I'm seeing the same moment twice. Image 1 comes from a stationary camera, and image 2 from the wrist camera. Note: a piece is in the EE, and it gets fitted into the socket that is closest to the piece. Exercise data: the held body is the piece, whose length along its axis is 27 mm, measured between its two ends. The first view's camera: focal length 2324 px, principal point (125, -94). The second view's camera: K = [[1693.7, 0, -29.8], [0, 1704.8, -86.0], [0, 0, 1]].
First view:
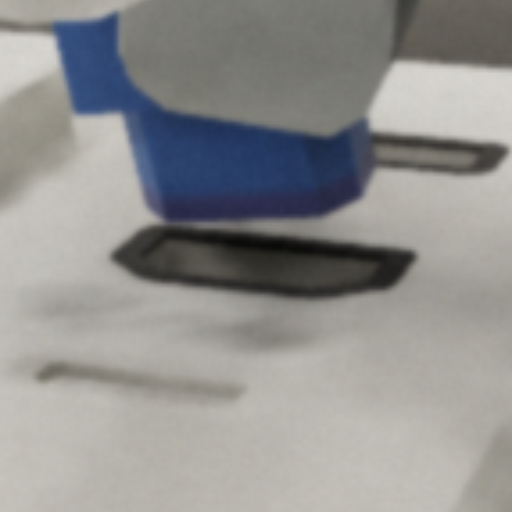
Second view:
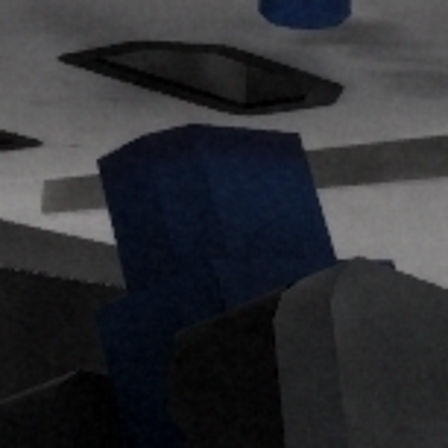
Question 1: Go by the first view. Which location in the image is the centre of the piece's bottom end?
(257, 194)

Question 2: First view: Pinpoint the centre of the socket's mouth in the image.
(257, 261)

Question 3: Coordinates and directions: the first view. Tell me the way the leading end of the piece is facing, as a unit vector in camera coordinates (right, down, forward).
[0.23, 0.91, 0.34]

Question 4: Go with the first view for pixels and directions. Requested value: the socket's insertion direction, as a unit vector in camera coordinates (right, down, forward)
[0.00, 0.99, 0.15]

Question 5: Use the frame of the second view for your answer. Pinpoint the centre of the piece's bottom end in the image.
(209, 146)

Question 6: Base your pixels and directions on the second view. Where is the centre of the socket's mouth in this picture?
(215, 78)

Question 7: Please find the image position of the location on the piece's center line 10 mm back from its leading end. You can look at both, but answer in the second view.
(243, 272)

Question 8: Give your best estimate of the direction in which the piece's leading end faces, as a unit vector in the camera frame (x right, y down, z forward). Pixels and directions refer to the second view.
[-0.20, -0.89, 0.42]

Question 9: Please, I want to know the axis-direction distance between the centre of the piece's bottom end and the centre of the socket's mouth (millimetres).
5.3

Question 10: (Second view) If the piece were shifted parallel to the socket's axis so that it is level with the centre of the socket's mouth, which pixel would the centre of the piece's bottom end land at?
(212, 79)

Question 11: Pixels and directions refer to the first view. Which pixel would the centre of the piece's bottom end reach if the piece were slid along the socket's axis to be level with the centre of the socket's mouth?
(256, 259)

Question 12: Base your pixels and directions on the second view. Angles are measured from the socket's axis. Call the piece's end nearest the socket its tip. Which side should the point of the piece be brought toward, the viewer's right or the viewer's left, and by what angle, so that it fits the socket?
The viewer's right, 17°

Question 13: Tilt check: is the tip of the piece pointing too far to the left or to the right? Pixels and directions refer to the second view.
left

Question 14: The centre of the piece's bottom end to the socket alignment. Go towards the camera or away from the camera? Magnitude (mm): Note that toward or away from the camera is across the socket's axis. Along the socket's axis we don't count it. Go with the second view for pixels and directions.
0.5 mm towards

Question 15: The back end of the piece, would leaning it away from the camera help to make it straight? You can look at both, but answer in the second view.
Yes
